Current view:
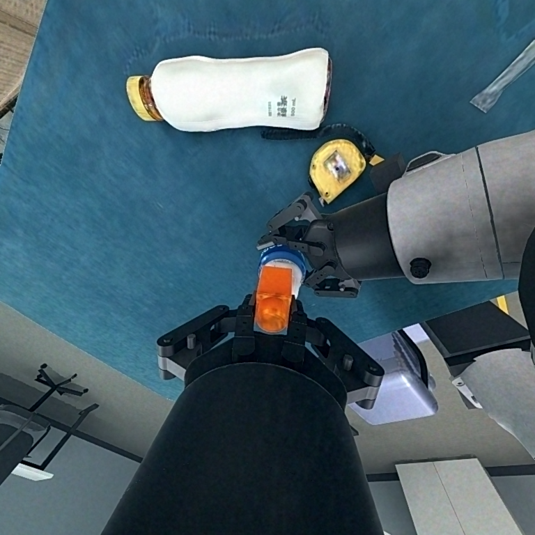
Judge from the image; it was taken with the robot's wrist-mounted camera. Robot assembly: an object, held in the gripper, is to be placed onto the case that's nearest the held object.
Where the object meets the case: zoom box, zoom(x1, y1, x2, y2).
zoom(220, 210, 340, 330)
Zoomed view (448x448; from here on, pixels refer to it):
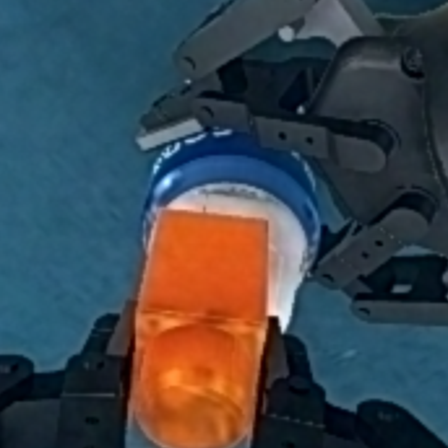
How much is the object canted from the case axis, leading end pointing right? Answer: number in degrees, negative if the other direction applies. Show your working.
Leading end at (204, 296)
50 mm back along its center line: (188, 436)
If it were straight, that would be at (184, 425)
The difference has a component of 4.9 px right
At about 4.25 px/mm, that's 4.9 / 4.25 = 1.2 mm
Its rear end leans asin(1.2 / 50) = 1° that way, so its leading end points left
Answer: -1
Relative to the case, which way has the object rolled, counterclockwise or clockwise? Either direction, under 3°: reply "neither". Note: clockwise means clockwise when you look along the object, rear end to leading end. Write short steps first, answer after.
Across its leading end, its midline runs from (154, 290) to (253, 302)
Matched to the case, that would run from (154, 290) to (253, 302)
So it's rolled about 0°
Answer: neither
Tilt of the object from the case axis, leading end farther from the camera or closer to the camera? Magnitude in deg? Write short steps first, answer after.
If it were straight, the object would be seen about 38° from end-on
It's seen about 42° from end-on
Its rear end leans 42 - 38 = 4° farther from the camera, so its leading end points closer to the camera
Answer: closer, 4°
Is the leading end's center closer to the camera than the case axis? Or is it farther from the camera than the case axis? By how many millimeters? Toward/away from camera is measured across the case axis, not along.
closer, 4.8 mm
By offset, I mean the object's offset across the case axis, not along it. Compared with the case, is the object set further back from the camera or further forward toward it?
Further forward
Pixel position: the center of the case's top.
(223, 292)
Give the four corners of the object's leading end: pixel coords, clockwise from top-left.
(159, 205), (268, 218), (241, 373), (150, 362)
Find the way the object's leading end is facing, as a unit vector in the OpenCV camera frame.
[0.11, -0.57, 0.81]
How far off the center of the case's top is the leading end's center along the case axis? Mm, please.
9.4 mm
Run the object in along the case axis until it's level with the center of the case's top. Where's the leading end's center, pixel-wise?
(206, 277)
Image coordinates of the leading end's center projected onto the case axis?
(221, 311)
